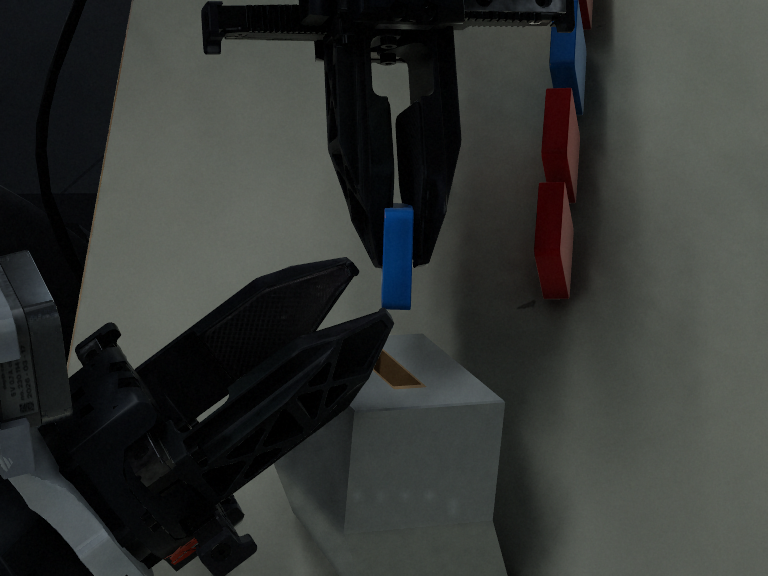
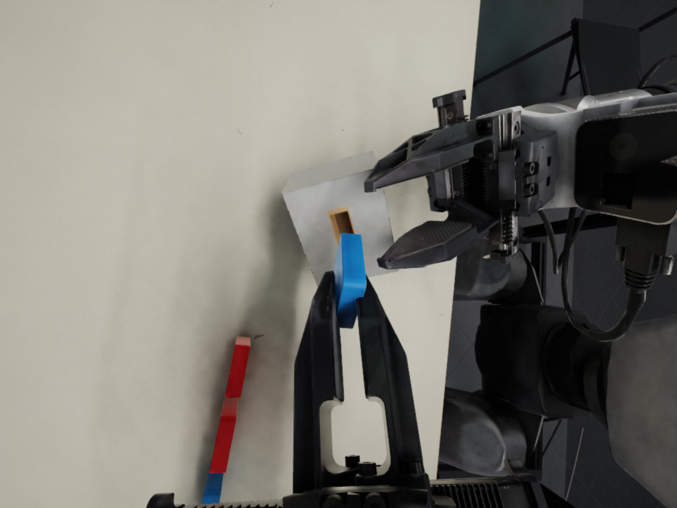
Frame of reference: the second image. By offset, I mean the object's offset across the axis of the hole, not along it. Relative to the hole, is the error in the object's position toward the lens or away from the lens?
Toward the lens

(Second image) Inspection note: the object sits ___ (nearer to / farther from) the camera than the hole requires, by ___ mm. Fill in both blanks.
Nearer to, 2 mm

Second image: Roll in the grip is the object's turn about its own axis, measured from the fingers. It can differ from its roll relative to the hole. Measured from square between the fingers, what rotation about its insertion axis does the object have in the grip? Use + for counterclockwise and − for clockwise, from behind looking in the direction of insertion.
-14°

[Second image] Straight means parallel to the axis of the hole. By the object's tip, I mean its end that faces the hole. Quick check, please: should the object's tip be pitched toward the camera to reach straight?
No

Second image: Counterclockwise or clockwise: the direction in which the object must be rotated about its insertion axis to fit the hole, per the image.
counterclockwise

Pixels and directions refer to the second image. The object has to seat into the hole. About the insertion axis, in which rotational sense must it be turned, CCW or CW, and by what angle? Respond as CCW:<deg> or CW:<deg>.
CCW:23
